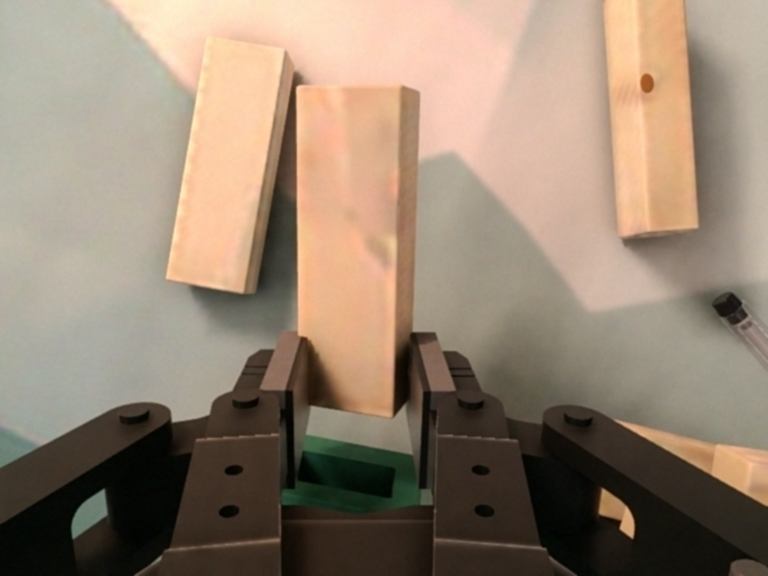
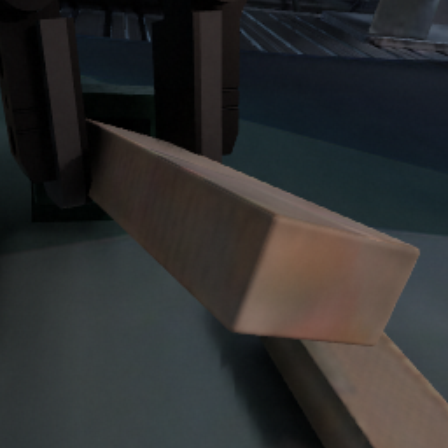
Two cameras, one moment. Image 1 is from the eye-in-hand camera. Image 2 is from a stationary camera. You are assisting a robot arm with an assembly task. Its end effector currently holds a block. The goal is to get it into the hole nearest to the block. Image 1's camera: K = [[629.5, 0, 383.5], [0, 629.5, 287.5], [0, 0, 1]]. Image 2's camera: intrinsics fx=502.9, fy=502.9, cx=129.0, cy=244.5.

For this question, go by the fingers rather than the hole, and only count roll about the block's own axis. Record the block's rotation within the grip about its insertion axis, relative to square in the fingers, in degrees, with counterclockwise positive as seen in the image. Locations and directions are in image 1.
-21°
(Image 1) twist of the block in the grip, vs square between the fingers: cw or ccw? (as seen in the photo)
cw
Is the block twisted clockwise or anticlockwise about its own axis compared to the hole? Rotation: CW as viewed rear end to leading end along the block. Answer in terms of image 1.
clockwise
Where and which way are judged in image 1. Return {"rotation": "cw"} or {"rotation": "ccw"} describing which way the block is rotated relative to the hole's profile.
{"rotation": "cw"}
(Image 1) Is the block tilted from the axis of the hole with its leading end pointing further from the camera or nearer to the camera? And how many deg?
nearer, 1°
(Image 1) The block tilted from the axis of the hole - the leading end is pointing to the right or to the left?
right
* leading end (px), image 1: (355, 401)
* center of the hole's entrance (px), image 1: (345, 473)
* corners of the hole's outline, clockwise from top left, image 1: (302, 450), (395, 468), (392, 498), (289, 479)
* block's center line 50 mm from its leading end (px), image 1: (358, 200)
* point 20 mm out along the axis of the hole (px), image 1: (357, 401)
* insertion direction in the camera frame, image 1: [-0.16, 0.96, 0.22]
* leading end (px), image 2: (121, 159)
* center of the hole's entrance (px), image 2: (105, 145)
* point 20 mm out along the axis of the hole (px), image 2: (119, 160)
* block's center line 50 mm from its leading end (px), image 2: (225, 223)
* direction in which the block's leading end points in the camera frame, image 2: [-0.35, -0.36, 0.86]
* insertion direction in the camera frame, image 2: [-0.22, -0.36, 0.91]
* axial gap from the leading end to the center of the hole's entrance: 20 mm
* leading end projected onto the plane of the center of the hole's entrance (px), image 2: (107, 144)
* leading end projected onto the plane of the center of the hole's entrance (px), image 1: (343, 473)
